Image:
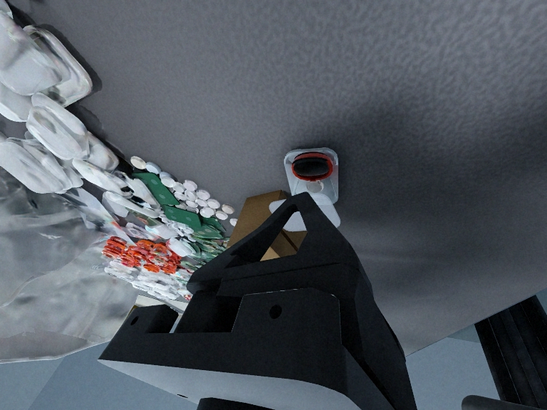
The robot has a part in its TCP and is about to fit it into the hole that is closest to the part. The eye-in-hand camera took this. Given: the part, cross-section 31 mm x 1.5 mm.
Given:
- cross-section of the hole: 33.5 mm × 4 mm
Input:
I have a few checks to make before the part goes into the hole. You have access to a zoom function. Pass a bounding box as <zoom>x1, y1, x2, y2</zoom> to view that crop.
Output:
<zoom>210, 150, 370, 310</zoom>
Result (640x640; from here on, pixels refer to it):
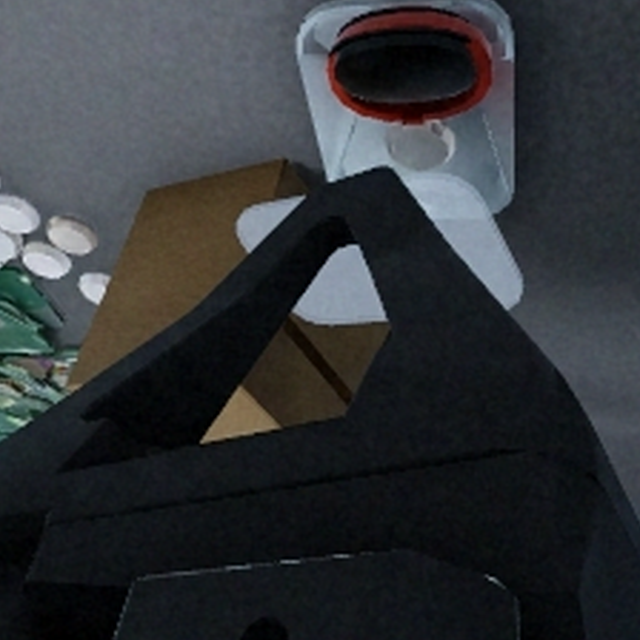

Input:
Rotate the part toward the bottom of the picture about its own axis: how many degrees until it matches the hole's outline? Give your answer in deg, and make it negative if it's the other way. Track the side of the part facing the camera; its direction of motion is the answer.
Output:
+7

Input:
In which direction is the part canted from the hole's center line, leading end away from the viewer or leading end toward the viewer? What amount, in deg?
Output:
Away, 6°

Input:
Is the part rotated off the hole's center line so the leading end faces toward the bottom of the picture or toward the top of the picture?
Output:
Up

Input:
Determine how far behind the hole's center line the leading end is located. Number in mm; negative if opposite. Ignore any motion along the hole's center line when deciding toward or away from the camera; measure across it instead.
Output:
-20.5

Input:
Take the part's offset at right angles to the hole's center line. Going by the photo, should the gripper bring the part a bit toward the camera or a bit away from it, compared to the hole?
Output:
A bit away from the camera, 20.5 mm.

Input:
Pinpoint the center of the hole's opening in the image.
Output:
[321, 365]

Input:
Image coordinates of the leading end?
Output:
[265, 271]

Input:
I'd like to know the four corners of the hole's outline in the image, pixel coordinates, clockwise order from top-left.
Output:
[287, 313], [355, 397], [353, 412], [283, 329]

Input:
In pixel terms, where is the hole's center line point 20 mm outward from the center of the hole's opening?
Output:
[411, 358]

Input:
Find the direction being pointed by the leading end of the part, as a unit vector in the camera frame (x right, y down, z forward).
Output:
[-0.79, 0.14, 0.60]

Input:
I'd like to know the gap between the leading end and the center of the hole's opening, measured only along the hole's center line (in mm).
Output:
1.1 mm

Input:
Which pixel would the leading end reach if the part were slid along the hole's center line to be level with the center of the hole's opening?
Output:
[260, 272]
